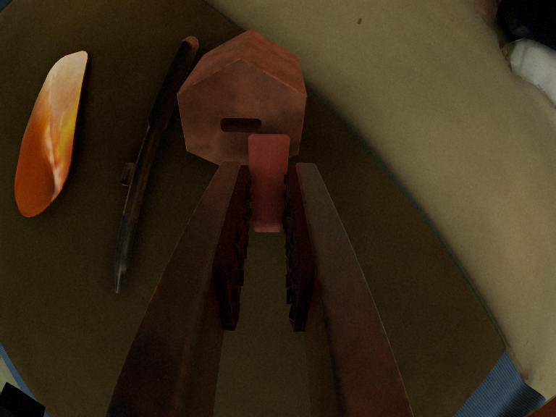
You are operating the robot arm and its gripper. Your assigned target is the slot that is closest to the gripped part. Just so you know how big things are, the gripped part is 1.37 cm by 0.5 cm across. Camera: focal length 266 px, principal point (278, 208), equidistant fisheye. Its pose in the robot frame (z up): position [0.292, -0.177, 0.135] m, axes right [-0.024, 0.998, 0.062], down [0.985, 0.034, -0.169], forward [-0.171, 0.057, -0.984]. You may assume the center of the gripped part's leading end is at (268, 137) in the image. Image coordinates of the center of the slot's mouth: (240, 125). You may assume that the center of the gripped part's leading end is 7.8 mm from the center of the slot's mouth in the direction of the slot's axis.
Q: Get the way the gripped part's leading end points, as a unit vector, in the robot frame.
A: [-0.93, -0.01, -0.36]
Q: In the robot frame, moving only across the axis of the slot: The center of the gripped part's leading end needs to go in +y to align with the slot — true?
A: no
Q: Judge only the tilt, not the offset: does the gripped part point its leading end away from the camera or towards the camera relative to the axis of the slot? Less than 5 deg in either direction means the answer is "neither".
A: towards
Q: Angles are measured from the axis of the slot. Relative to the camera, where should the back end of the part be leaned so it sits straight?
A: Toward the camera
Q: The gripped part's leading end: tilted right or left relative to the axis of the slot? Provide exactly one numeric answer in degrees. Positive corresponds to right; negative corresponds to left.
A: -1
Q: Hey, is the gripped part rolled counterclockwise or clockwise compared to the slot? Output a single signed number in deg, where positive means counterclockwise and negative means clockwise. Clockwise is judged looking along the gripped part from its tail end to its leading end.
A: +2
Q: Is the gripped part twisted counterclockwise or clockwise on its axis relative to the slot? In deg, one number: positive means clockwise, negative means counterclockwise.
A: -2
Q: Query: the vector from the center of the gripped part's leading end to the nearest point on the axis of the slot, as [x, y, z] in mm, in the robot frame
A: [0.3, -10.2, -0.5]
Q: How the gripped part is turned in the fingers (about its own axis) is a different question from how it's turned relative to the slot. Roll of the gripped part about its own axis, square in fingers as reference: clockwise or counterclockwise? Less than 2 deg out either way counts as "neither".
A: neither
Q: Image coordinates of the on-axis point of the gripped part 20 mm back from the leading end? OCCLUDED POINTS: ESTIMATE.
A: (268, 186)
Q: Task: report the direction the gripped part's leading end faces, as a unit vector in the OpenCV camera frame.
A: [-0.01, -0.86, 0.51]
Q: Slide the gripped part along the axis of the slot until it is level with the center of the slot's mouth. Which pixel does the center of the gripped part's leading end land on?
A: (269, 125)
